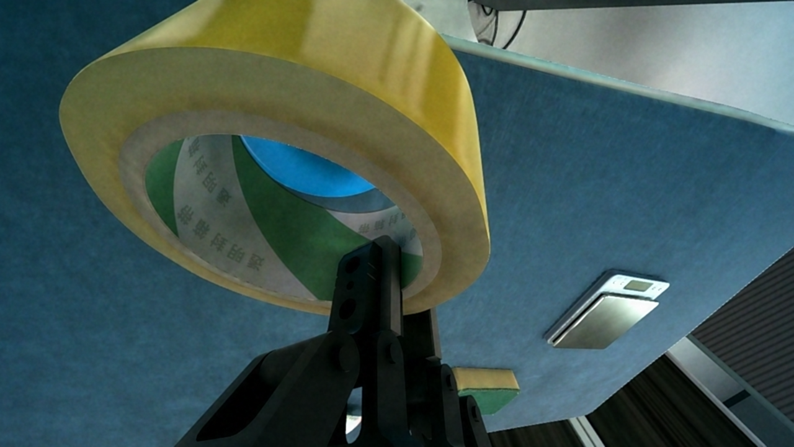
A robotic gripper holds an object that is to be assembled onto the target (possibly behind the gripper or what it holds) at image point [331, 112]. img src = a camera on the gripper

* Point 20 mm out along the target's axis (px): (332, 123)
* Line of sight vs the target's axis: 14.2°
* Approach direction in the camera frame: [-0.20, -0.57, 0.80]
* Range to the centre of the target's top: 16.4 cm
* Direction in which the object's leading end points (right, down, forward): [0.12, -0.78, 0.61]
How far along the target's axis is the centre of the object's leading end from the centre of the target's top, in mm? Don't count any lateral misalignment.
Hard to tell from nearly end-on: roughly 43 to 60 mm. A look from the side would settle it.
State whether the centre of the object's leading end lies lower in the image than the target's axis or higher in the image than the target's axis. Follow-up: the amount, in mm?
0.3 mm lower
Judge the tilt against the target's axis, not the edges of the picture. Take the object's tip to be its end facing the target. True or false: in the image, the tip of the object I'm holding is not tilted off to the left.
True
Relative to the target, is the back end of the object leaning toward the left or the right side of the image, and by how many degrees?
Toward the left side, 17.8 degrees
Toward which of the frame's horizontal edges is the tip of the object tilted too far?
Toward the top edge
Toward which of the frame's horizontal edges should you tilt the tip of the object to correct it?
Toward the bottom edge
